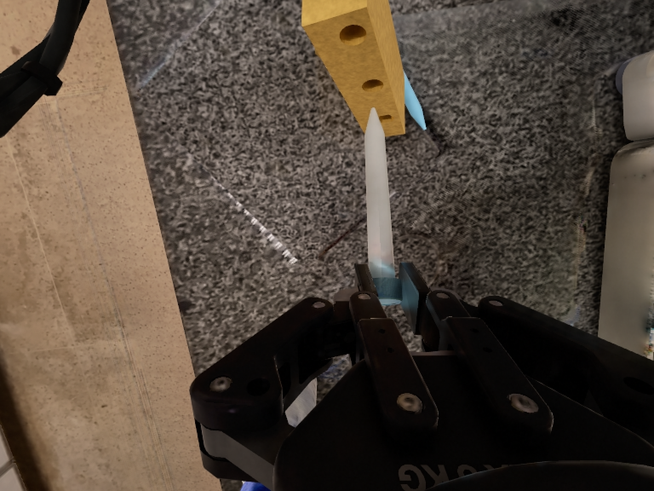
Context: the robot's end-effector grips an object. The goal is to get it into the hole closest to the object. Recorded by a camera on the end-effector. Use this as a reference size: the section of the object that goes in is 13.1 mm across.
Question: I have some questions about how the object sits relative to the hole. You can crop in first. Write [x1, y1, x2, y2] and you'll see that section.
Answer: [270, 50, 420, 200]
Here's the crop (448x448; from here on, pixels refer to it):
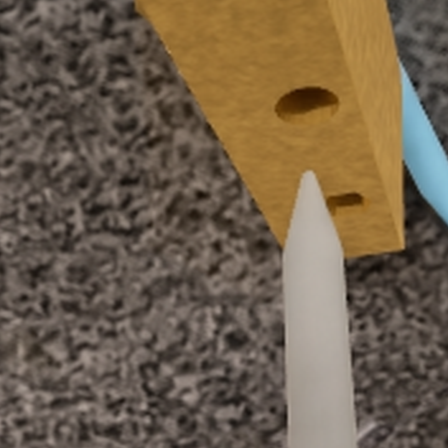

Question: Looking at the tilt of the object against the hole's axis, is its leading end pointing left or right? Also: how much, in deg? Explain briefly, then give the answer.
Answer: Leading end at (308, 176)
50 mm back along its center line: (318, 360)
If it were straight, that would be at (308, 387)
The difference has a component of 9.3 px right
At about 4.63 px/mm, that's 9.3 / 4.63 = 2.0 mm
Its rear end leans asin(2.0 / 50) = 2° that way, so its leading end points left
Answer: Left, 2 deg

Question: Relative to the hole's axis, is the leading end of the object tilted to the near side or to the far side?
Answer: Far side

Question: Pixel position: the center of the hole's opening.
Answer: (307, 106)

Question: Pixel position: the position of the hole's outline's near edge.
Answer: (307, 86)

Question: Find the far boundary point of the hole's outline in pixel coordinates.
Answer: (307, 125)

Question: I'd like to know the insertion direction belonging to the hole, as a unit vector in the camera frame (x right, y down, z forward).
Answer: [0.01, -1.00, 0.09]

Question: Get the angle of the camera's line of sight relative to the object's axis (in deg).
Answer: 46 deg

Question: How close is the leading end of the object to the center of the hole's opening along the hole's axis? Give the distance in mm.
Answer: 16.9 mm

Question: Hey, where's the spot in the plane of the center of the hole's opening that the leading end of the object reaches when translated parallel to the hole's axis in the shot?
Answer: (308, 106)
